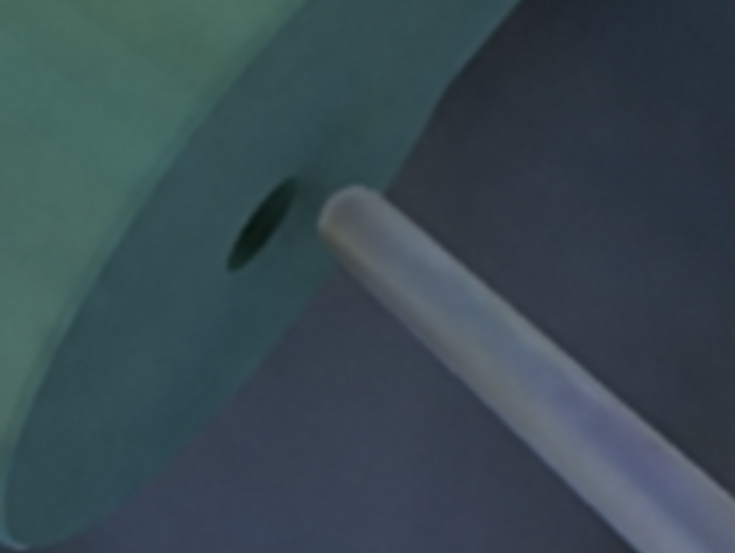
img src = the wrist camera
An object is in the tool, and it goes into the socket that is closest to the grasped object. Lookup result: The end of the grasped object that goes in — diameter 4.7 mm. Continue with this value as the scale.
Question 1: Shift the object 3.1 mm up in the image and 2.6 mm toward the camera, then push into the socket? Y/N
No. That move goes the wrong way. Swing the object's rear end 6° up in the image and 8° away from the camera, pivoting on its leading end. Move the object 3.1 mm down in the image and 2.6 mm toward the camera. Then push it straight in.
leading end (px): [331, 202]
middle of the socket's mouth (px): [263, 224]
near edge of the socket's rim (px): [251, 216]
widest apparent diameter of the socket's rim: 119 px
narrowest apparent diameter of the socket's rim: 28 px
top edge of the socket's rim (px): [298, 175]
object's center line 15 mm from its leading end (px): [532, 385]
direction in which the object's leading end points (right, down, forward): [-0.69, -0.64, 0.35]
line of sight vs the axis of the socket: 76°
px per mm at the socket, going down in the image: 19.0
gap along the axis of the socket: 1.7 mm
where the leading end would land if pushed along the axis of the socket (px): [306, 183]
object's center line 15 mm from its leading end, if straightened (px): [559, 364]
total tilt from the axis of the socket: 11°
